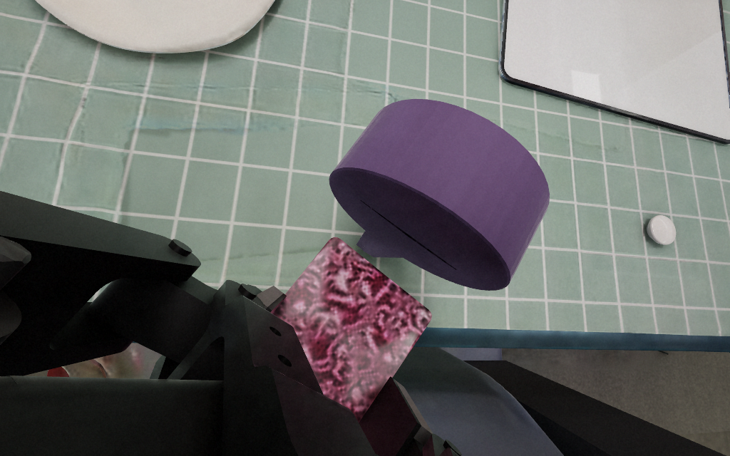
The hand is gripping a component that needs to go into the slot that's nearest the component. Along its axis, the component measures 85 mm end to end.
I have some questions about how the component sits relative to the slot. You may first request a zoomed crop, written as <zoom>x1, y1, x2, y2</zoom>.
<zoom>230, 130, 540, 440</zoom>
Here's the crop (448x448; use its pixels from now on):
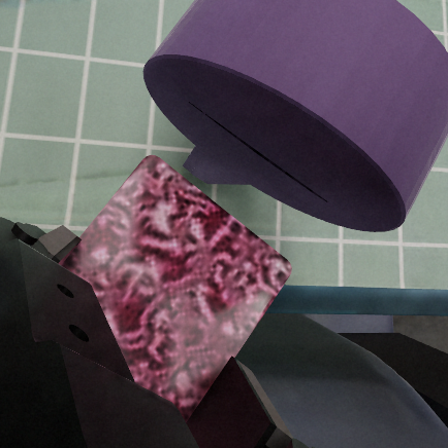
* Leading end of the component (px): [223, 208]
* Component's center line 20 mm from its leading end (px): [182, 263]
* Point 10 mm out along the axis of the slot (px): [242, 179]
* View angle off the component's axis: 85 degrees
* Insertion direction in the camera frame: [0.55, -0.80, 0.24]
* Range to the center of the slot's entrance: 13.6 cm
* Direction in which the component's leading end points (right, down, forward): [0.61, -0.77, 0.17]
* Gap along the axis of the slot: 21.8 mm
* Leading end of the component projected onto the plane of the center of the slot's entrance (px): [261, 149]
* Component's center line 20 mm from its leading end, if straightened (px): [186, 267]
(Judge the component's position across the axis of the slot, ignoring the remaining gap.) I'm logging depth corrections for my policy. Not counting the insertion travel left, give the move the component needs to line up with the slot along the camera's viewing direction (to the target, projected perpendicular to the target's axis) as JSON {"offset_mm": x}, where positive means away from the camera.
{"offset_mm": 4.7}
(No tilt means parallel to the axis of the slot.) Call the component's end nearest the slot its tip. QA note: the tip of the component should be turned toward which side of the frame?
Left
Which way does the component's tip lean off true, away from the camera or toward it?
Toward
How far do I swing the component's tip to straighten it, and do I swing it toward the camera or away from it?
3°, away from the camera
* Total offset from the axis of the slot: 4.7 mm
